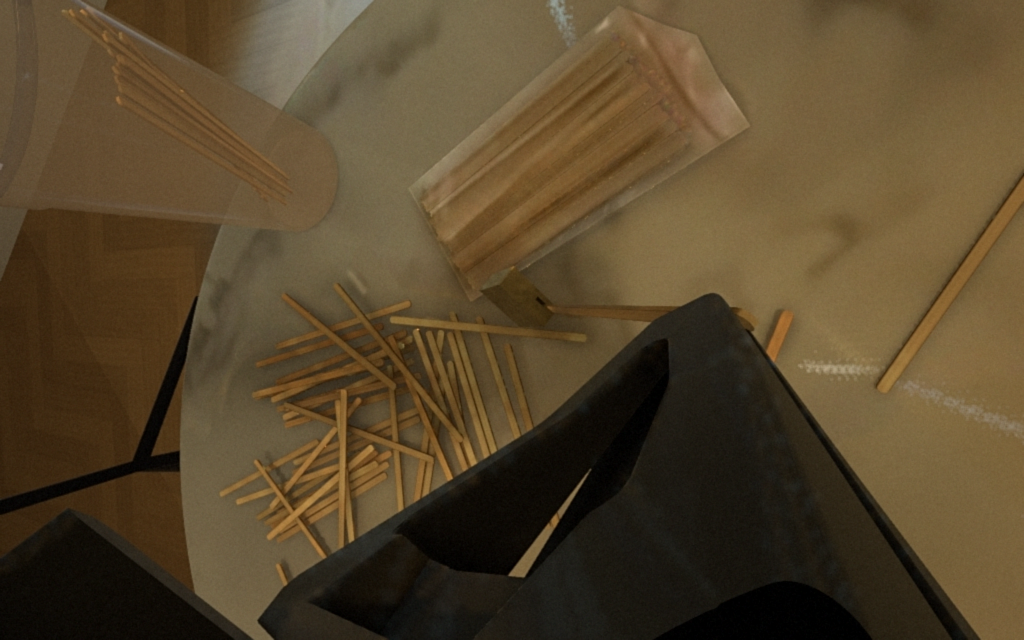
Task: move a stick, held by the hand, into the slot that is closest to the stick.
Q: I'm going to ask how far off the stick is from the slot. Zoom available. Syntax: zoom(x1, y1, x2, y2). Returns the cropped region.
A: zoom(510, 260, 610, 360)
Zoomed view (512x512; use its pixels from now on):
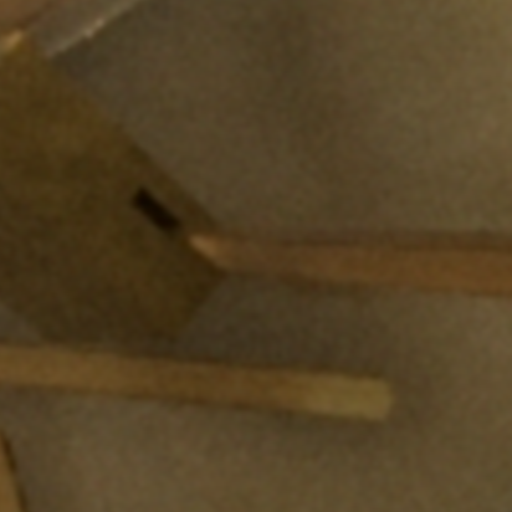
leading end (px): (208, 248)
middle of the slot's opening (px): (157, 214)
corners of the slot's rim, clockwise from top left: (141, 185), (185, 226), (172, 242), (128, 202)
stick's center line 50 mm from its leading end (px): (385, 258)
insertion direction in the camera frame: [-0.36, 0.02, 0.93]
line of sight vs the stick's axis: 14°
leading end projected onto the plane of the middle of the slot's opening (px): (203, 249)
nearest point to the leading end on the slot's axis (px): (162, 213)

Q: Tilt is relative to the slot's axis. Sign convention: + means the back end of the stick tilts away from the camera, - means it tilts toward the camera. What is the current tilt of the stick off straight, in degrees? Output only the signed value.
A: -13

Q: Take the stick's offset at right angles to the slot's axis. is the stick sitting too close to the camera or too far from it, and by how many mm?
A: too far from the camera, 4 mm

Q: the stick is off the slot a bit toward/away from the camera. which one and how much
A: away, 4 mm

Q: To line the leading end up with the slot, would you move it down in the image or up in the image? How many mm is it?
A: up, 4 mm

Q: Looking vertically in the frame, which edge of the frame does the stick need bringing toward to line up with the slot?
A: The top edge

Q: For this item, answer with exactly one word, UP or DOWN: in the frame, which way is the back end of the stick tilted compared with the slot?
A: DOWN

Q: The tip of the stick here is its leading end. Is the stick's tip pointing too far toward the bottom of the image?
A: No
